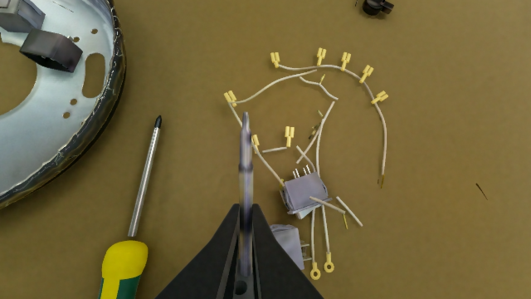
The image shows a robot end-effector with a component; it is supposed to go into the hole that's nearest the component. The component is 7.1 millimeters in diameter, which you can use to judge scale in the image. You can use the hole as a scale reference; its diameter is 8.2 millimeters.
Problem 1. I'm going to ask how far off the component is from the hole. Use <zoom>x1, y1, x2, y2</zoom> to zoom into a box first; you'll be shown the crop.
<zoom>190, 199, 290, 299</zoom>
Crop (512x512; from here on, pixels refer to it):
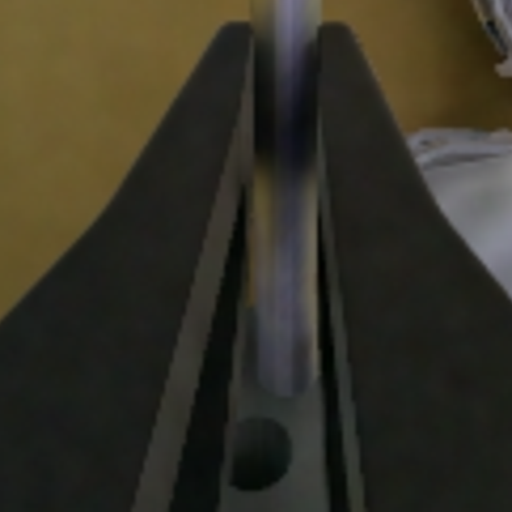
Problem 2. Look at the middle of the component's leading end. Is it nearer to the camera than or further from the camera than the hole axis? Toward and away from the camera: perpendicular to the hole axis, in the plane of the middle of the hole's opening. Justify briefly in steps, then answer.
Leading end at (288, 374), hole at (254, 452)
Gap along the axis ≈ 0.4 mm
Pushed straight in, it lands at (288, 377)
Its miss has a component of 73.6 px further from the camera
Scale that way ≈ 8.54 px/mm
Offset = 73.6 / 8.54 = 8.6 mm
Answer: further
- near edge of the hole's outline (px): (253, 492)
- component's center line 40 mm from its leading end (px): (286, 84)
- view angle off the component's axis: 39°
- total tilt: 1°
